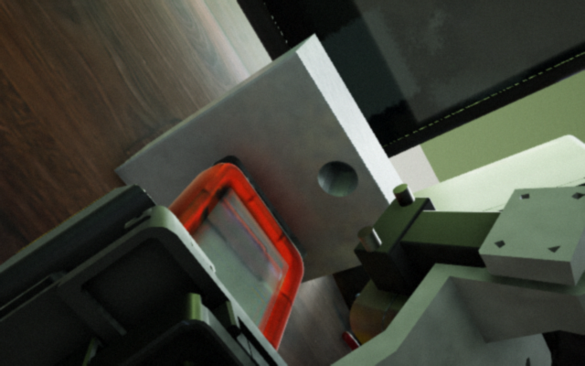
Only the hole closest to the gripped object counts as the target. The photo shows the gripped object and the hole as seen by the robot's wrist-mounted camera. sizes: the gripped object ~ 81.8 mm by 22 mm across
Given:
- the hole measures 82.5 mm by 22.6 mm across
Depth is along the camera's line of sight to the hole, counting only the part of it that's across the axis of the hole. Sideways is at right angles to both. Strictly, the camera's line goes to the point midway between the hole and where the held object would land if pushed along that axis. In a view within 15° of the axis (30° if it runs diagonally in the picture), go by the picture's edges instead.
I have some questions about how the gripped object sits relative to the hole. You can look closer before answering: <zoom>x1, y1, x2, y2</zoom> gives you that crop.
<zoom>160, 50, 400, 290</zoom>
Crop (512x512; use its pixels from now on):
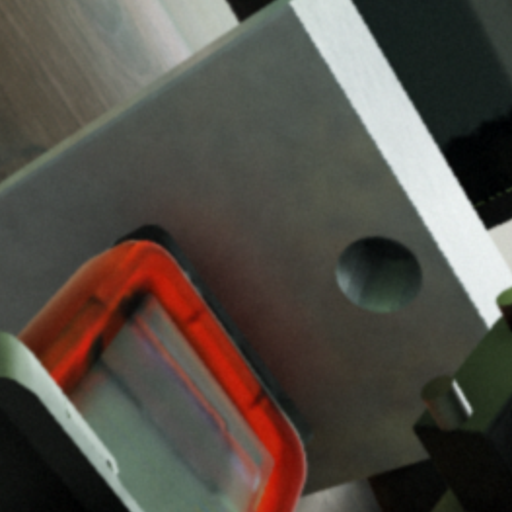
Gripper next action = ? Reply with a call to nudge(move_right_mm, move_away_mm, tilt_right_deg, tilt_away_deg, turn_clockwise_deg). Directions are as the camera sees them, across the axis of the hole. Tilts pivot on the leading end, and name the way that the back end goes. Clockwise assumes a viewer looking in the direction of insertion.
nudge(-0.3, 9.8, 0, 0, -1)
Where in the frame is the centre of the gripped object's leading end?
x=210, y=354
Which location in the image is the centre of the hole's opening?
x=213, y=347
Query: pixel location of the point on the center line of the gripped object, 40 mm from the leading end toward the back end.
x=153, y=454
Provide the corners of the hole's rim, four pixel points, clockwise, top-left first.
x=99, y=250, x=157, y=217, x=320, y=439, x=261, y=459
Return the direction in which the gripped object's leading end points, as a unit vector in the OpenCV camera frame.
[0.26, -0.51, 0.82]
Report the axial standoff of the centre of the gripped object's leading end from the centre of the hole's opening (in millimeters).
14.2 mm
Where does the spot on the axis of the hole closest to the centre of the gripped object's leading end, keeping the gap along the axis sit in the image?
x=196, y=377
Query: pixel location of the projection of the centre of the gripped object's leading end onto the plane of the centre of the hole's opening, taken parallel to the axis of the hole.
x=227, y=325
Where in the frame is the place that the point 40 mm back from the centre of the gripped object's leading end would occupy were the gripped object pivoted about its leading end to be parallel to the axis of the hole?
x=154, y=454
